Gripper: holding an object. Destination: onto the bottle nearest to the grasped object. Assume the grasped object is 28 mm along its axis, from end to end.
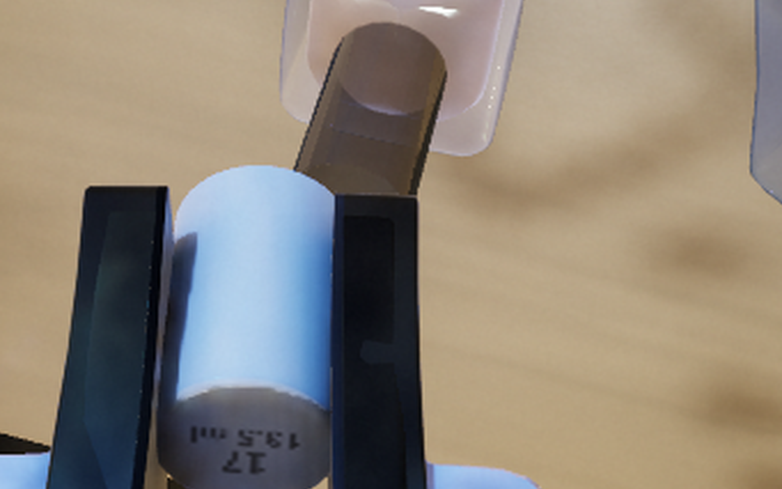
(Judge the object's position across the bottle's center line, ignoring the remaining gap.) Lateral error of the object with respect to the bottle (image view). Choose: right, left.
Left

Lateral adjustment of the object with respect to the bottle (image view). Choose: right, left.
Right

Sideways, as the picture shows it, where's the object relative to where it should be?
Too far left

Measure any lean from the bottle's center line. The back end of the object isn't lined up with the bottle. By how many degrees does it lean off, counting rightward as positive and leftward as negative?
+10°

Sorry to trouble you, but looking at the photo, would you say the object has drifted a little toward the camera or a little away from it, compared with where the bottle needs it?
toward

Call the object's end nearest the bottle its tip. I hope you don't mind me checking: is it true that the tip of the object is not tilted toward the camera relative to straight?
Yes
